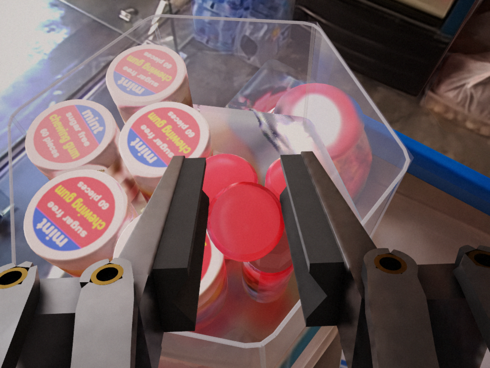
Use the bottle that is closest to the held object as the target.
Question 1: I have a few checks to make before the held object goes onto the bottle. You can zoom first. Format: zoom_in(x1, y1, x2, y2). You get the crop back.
zoom_in(180, 150, 360, 330)
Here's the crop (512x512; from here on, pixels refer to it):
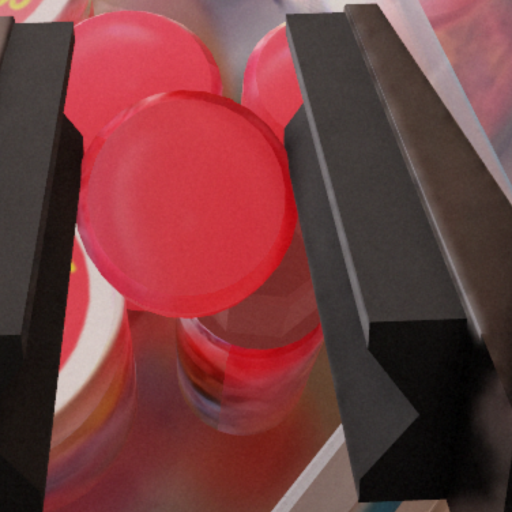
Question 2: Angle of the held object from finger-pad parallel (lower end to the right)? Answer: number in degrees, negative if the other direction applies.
0
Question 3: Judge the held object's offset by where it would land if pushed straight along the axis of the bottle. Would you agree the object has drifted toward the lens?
Yes
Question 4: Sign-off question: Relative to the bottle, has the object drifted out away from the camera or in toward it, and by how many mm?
In toward the camera, 4 mm
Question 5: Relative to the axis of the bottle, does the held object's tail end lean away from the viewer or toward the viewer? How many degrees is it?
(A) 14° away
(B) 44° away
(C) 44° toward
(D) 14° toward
D
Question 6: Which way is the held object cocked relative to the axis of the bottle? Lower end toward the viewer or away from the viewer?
Away
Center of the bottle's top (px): (265, 235)
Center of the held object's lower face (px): (185, 215)
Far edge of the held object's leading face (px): (196, 117)
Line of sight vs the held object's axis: 7°
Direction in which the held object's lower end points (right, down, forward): [0.00, 0.24, 0.97]
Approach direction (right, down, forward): [0.00, 0.47, 0.88]
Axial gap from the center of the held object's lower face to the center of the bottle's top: 15 mm
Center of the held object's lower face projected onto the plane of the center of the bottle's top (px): (185, 250)
